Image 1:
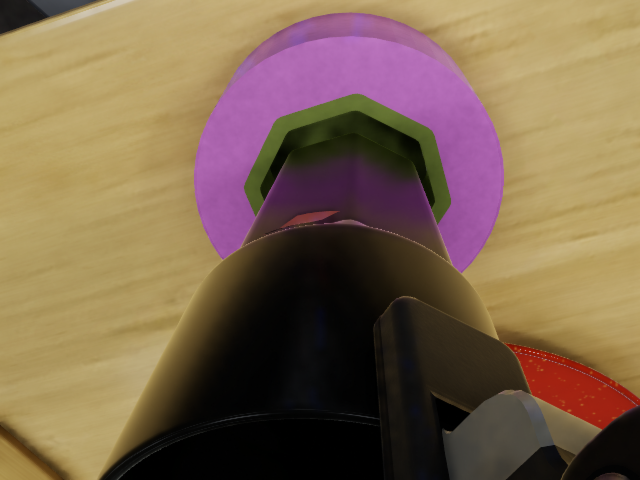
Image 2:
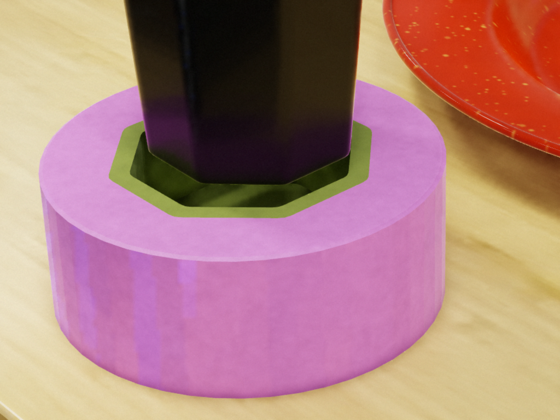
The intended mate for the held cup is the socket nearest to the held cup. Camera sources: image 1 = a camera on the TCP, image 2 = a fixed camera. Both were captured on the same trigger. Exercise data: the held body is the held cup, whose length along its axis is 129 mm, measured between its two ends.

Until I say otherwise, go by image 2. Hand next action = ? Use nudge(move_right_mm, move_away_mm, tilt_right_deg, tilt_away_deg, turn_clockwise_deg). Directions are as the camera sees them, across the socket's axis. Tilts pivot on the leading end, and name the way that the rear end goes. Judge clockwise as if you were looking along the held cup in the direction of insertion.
nudge(-2.7, -0.6, 0, 2, 0)
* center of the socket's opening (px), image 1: (347, 195)
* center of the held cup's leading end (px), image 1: (346, 209)
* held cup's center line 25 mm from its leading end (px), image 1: (344, 247)
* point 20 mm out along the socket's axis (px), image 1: (348, 223)
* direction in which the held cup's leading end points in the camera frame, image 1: [0.07, -0.49, 0.87]
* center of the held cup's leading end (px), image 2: (252, 135)
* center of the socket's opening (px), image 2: (242, 153)
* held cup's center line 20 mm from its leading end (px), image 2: (249, 64)
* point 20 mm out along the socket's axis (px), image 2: (238, 82)
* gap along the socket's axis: 4.6 mm
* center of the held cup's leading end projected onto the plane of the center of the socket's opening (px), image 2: (252, 151)
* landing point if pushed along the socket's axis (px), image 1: (346, 202)
